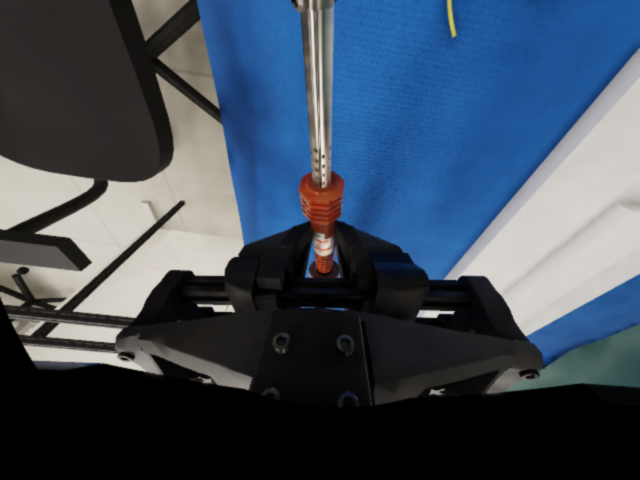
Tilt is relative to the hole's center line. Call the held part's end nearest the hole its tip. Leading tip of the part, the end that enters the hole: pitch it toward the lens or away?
Toward the lens
